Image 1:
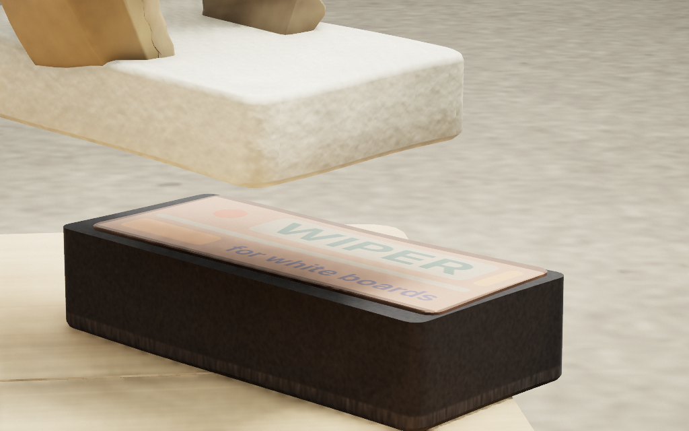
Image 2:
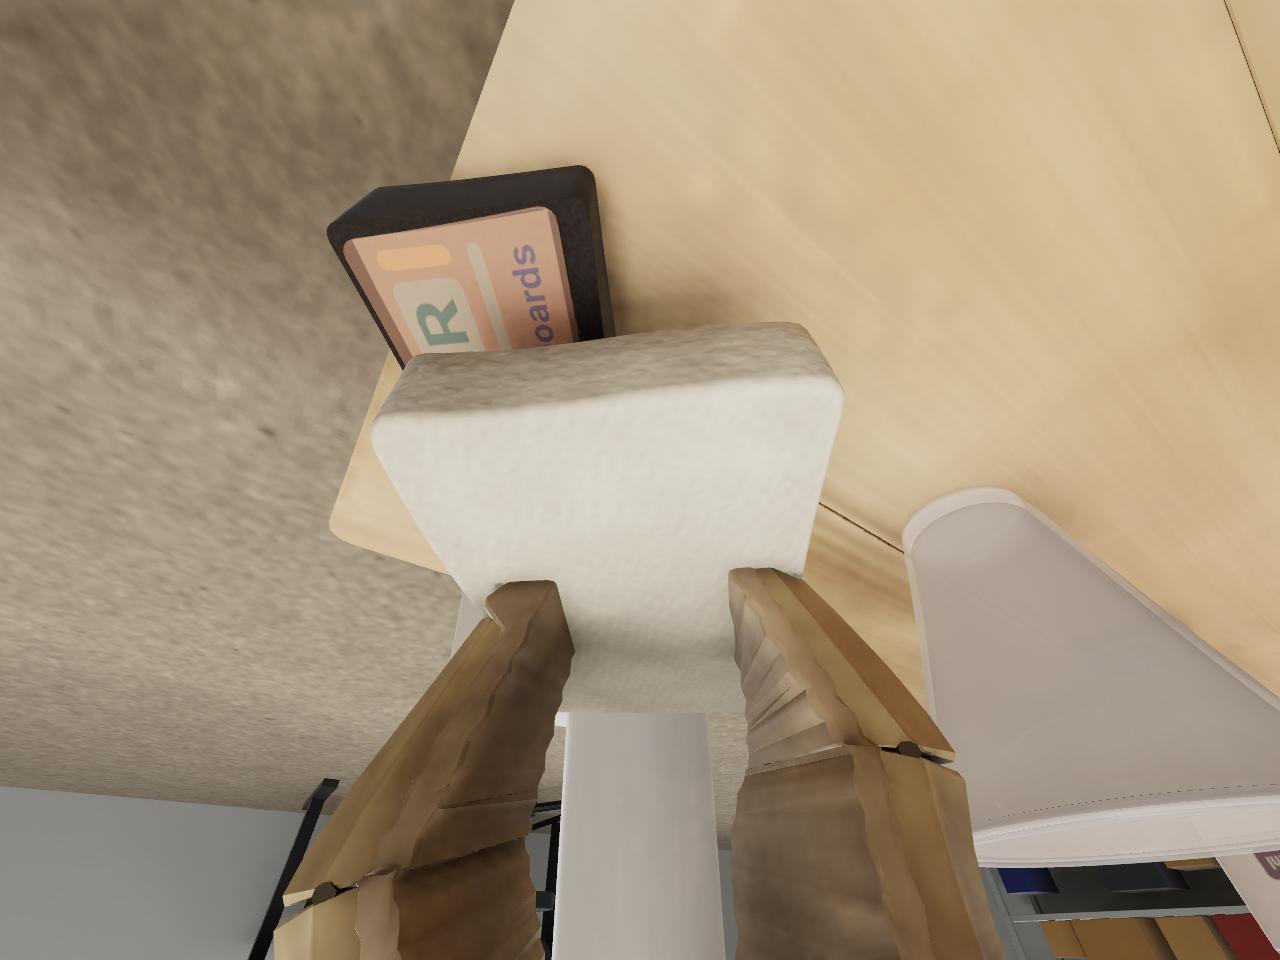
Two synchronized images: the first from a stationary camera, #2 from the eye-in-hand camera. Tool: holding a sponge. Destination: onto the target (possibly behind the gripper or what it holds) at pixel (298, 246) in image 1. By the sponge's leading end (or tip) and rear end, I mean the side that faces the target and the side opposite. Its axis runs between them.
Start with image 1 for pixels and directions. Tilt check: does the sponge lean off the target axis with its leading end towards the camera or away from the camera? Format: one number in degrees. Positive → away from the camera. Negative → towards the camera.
3
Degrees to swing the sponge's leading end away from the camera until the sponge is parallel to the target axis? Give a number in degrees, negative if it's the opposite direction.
-3
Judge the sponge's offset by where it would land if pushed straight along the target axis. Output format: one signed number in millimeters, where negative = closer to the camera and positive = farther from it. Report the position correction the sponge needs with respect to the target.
19
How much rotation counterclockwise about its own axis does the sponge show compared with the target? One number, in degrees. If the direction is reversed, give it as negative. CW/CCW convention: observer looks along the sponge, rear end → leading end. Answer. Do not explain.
2
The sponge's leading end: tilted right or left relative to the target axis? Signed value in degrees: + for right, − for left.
-1
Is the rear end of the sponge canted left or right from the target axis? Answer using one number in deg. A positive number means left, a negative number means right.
-1
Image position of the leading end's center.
(190, 116)
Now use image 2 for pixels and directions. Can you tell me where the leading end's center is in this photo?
(635, 546)
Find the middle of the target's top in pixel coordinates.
(528, 442)
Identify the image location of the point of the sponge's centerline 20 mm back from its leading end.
(636, 615)
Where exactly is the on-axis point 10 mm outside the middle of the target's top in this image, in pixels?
(523, 465)
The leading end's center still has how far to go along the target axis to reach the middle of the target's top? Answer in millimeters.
38 mm
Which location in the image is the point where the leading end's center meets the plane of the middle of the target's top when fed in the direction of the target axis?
(634, 447)
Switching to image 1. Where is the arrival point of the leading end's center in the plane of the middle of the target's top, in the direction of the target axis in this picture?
(193, 267)
